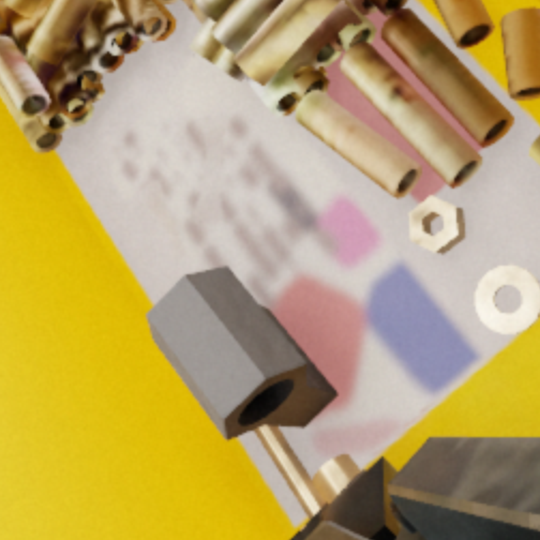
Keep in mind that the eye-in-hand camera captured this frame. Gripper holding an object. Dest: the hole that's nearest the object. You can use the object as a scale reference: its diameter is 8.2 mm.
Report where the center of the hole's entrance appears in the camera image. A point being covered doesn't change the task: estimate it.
(266, 402)
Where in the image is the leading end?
(331, 469)
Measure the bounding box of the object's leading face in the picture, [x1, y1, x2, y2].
[311, 453, 349, 485]
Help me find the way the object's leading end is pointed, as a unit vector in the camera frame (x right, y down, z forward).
[-0.57, -0.64, 0.52]
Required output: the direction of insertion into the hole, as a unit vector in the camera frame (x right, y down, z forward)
[-0.61, -0.68, 0.40]
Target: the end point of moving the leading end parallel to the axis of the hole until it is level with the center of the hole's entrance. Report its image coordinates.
(282, 407)
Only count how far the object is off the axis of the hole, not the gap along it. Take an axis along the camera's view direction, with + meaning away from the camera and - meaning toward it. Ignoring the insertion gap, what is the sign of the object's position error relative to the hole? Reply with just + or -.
+
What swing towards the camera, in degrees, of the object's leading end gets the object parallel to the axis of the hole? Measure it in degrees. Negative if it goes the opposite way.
8
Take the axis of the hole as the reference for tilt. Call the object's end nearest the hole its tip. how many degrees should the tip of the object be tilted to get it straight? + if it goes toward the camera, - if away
+8°
